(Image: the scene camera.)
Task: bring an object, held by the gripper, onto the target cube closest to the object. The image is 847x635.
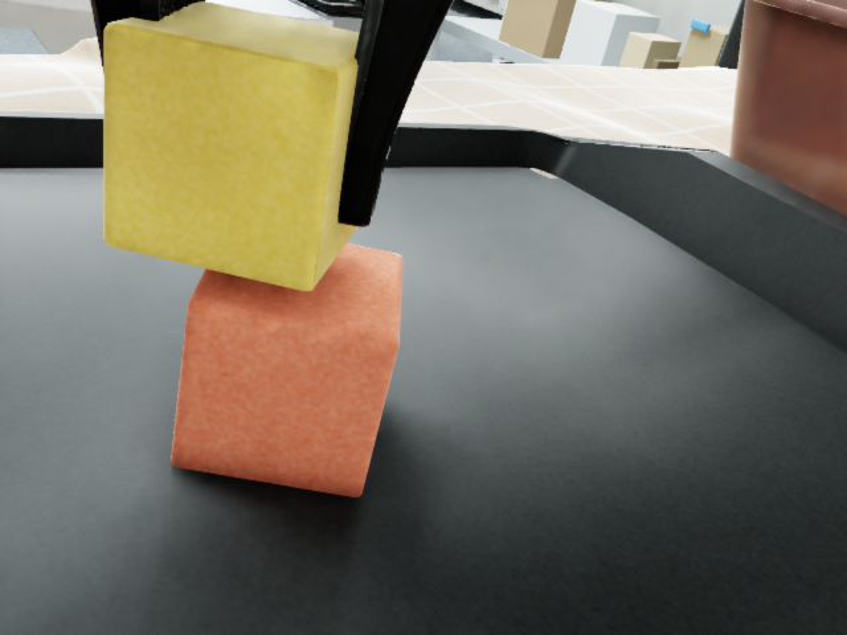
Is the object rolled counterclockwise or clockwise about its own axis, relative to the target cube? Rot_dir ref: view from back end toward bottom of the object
Clockwise

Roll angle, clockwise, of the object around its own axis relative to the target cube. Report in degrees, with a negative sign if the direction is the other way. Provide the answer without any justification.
10

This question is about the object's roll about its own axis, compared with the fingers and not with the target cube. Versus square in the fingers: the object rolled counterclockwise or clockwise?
Clockwise

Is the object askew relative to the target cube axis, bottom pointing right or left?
Right

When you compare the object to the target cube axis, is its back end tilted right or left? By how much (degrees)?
3 degrees left

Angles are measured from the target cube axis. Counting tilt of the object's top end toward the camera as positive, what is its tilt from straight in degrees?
-2°

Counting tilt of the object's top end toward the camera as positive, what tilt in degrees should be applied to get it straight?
2°

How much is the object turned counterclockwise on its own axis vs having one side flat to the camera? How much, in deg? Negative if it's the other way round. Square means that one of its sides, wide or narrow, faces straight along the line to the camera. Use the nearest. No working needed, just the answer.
-19
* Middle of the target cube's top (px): (307, 272)
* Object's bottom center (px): (244, 234)
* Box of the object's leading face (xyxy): [100, 185, 363, 296]
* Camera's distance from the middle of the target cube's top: 15.5 cm
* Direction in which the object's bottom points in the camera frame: [-0.17, 0.88, 0.44]
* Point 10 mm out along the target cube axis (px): (316, 221)
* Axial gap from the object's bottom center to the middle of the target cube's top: 5.1 mm
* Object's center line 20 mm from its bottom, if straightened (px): (258, 123)
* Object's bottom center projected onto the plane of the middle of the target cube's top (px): (241, 261)
